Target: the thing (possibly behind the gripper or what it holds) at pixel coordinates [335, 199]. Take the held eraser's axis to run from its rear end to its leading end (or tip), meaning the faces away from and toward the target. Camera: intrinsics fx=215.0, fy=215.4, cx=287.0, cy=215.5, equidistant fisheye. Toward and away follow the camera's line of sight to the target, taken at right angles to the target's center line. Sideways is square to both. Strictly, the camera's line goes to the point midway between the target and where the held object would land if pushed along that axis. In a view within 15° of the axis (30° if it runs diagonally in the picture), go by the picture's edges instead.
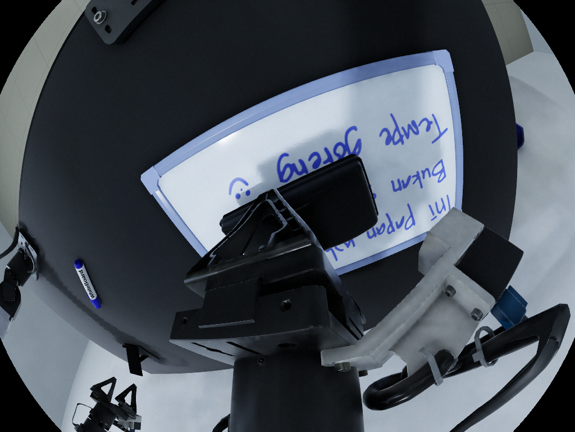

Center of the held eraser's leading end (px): (299, 212)
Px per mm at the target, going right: 1.1
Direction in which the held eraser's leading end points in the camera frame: [-0.04, -0.62, 0.78]
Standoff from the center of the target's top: 26.0 mm
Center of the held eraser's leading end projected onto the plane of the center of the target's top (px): (296, 196)
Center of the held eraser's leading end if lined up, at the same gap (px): (342, 215)
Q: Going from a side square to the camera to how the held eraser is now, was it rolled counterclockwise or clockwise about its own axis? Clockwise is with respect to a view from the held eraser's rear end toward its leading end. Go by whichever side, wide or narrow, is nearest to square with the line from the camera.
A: Counterclockwise
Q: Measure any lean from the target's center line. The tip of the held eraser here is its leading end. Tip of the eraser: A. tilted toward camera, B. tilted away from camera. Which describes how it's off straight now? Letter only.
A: A
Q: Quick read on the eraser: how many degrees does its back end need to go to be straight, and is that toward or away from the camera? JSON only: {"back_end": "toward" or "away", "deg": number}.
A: {"back_end": "toward", "deg": 5.8}
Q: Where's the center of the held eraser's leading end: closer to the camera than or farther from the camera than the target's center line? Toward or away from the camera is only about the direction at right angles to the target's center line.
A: Closer
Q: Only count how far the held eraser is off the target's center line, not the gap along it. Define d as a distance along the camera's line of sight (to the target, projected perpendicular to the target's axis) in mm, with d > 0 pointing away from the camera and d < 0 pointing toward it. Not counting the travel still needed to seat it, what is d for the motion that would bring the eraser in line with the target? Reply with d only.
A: 14.8
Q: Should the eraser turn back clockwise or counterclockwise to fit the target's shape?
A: clockwise
